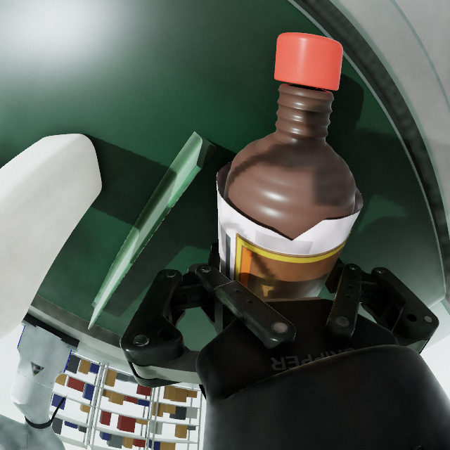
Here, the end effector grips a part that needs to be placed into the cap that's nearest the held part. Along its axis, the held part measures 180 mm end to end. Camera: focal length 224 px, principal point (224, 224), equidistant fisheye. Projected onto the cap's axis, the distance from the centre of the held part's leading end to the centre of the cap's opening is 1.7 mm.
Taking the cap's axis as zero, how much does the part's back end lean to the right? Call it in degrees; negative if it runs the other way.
0.4
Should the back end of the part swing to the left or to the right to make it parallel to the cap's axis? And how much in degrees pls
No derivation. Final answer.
Left, 0.4°
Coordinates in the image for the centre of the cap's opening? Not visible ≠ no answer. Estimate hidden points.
(306, 83)
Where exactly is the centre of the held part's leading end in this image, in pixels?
(306, 87)
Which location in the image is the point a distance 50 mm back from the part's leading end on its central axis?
(291, 186)
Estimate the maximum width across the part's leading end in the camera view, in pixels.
55 px
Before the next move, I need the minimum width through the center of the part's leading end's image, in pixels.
4 px
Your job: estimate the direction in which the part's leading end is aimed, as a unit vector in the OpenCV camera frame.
[0.00, -0.76, -0.65]
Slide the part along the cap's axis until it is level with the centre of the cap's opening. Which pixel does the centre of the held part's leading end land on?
(307, 83)
